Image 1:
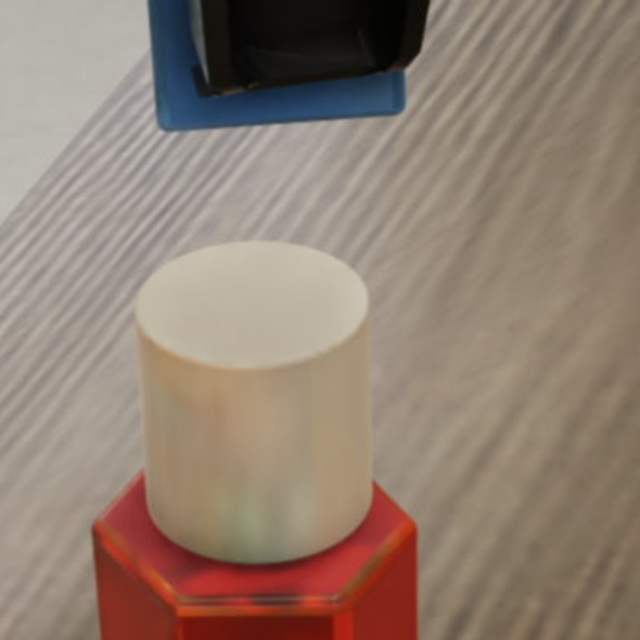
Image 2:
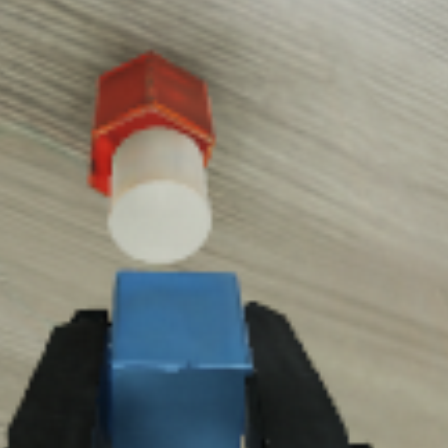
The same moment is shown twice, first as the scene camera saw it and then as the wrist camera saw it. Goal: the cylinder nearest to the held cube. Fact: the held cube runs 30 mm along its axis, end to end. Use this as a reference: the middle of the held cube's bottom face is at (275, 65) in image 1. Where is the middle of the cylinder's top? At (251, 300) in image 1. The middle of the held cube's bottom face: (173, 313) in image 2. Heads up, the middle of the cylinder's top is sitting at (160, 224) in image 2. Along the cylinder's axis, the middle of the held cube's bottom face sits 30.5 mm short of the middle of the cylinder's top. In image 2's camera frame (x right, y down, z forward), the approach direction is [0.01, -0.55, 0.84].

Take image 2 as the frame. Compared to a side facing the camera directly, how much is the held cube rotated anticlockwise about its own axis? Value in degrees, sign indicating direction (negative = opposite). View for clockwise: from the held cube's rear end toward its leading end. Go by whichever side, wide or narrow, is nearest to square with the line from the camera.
-5

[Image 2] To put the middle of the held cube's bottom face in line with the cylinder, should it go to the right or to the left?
Left

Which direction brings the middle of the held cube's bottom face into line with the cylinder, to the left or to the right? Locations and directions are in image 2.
Left

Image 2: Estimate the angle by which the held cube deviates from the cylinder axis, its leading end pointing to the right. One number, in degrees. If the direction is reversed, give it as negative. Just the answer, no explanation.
1

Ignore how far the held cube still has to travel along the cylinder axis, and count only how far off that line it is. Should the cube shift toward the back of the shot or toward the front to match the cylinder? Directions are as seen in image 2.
Toward the front

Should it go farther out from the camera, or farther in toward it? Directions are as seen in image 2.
Farther in toward the camera, 4.3 mm.
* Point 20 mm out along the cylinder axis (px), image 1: (245, 157)
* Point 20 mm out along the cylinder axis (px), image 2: (161, 272)
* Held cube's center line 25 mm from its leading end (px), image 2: (177, 395)
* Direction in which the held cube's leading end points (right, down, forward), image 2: [0.02, -0.54, 0.84]
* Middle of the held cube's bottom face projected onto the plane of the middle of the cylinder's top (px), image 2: (169, 236)
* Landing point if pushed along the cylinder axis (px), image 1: (283, 286)
